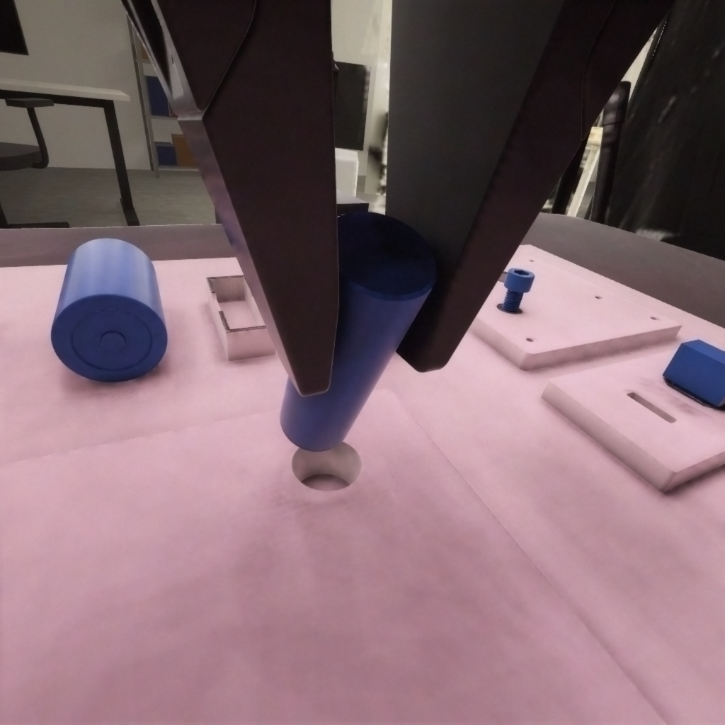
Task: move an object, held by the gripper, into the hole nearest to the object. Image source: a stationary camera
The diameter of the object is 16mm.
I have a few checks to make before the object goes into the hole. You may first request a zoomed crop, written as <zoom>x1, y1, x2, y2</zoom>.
<zoom>90, 130, 510, 550</zoom>
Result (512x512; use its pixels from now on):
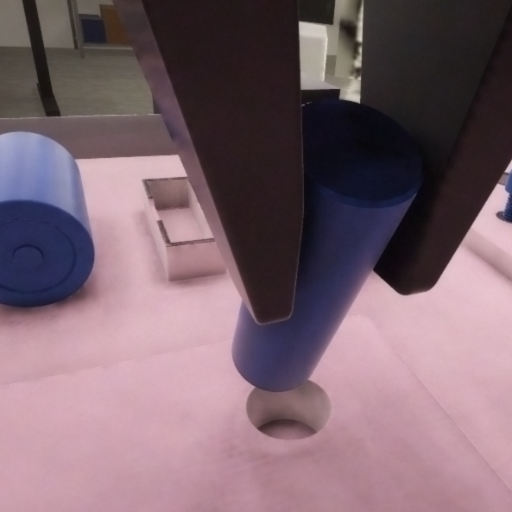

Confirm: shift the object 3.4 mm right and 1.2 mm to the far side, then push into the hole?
Not yet. Tilt the object's back end 9° left and 23° to the far side, pivoting on its bottom. Then make that move, and push it straight in.

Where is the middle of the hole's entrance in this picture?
[289, 405]

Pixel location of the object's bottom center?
[275, 351]

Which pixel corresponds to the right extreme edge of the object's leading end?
[317, 357]

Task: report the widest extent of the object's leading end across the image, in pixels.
86

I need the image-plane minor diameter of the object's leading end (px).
78

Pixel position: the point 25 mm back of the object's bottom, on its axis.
[304, 278]

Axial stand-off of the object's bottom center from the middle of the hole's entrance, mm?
15.1 mm

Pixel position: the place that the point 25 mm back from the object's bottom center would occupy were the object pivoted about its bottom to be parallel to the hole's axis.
[281, 231]

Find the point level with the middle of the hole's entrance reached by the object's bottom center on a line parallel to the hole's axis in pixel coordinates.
[271, 409]
